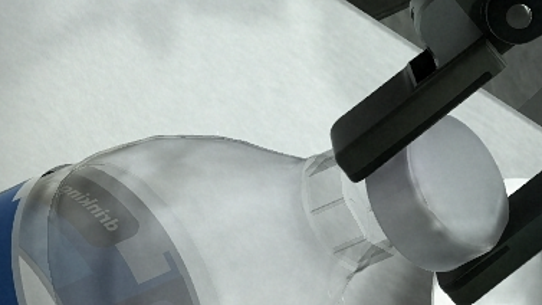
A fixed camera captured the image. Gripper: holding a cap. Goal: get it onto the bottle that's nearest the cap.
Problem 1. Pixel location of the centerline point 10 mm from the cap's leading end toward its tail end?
(452, 184)
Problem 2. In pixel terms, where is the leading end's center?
(415, 203)
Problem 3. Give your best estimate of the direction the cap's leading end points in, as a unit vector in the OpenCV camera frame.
[-0.72, 0.41, 0.56]
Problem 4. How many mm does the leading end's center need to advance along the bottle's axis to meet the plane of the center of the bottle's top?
7.5 mm
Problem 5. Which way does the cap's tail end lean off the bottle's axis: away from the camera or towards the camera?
towards
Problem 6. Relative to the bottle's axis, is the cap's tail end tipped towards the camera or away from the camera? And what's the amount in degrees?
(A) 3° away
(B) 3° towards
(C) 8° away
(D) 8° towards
D
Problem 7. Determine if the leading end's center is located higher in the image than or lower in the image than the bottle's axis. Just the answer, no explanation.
lower
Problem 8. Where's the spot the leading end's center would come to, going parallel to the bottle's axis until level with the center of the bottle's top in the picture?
(383, 217)
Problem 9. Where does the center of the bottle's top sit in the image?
(374, 196)
